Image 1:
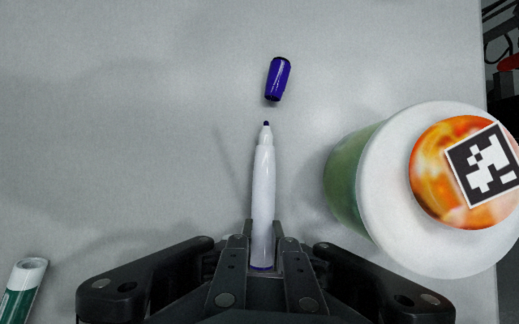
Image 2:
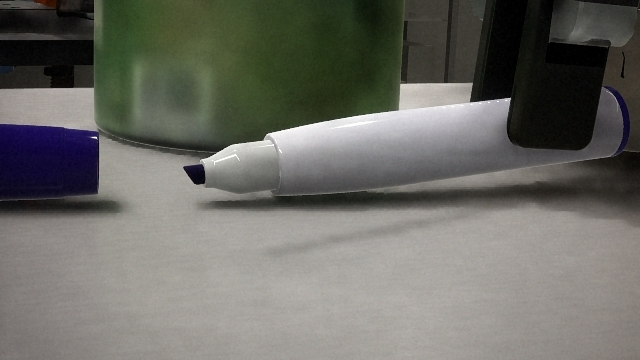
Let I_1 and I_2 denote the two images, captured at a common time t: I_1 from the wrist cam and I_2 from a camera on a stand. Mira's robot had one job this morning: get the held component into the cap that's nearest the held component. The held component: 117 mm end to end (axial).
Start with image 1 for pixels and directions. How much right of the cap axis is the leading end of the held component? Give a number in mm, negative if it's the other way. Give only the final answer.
-0.2

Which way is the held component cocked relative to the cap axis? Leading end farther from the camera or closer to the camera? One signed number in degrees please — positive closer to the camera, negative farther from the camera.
-5

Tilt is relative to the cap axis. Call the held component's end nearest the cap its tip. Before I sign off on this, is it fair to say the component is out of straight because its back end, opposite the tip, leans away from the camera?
No

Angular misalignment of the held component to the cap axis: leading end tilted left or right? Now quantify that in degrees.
12 degrees left

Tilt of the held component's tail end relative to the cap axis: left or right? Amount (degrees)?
12 degrees right

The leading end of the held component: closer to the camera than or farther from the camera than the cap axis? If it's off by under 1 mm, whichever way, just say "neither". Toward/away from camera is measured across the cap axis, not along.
farther

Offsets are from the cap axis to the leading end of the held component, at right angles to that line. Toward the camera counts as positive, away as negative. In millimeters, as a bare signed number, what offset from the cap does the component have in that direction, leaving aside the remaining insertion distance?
-2.1
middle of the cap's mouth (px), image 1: (272, 98)
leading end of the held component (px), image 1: (266, 121)
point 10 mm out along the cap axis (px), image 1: (269, 109)
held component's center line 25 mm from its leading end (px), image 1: (265, 149)
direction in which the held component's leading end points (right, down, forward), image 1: [0.04, -0.99, 0.13]
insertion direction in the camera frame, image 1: [0.25, -0.97, 0.05]
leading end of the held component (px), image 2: (183, 172)
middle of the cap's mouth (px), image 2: (98, 163)
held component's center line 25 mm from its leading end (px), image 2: (284, 159)
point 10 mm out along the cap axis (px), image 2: (142, 163)
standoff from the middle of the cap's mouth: 19.5 mm
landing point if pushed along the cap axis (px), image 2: (98, 171)
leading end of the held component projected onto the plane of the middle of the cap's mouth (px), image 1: (271, 99)
